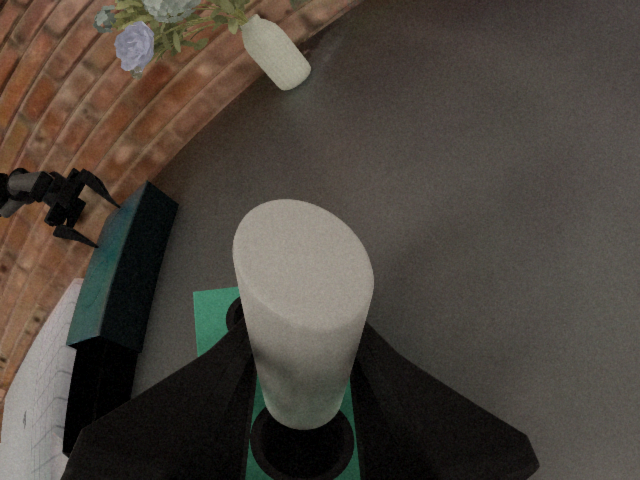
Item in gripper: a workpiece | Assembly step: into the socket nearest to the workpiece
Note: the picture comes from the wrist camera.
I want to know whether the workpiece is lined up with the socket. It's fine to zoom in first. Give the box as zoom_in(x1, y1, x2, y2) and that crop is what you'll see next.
zoom_in(90, 90, 480, 480)
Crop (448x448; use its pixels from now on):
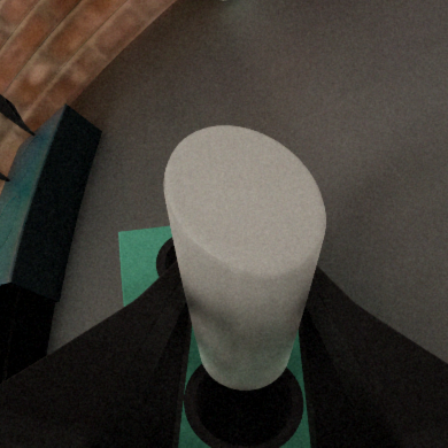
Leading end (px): (244, 349)
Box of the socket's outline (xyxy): [195, 359, 292, 445]
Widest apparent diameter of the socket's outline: 97 px
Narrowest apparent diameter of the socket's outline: 86 px
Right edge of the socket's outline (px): (292, 408)
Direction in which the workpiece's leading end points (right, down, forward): [-0.05, 0.76, 0.65]
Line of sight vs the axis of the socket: 18.7°
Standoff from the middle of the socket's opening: 3 mm
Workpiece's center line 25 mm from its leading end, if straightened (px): (250, 316)

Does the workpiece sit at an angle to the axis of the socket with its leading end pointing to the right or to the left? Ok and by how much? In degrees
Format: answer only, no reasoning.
2.8° right

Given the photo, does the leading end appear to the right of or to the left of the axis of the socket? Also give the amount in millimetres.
3 mm left

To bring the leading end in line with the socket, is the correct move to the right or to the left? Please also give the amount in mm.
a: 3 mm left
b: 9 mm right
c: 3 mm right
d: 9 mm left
c

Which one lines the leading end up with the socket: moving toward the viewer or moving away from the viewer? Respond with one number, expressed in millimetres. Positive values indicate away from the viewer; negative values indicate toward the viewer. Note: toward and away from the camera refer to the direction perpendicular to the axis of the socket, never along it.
-20

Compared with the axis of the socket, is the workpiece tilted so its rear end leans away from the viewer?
No

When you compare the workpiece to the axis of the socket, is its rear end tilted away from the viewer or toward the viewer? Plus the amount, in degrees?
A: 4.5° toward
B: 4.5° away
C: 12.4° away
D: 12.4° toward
A
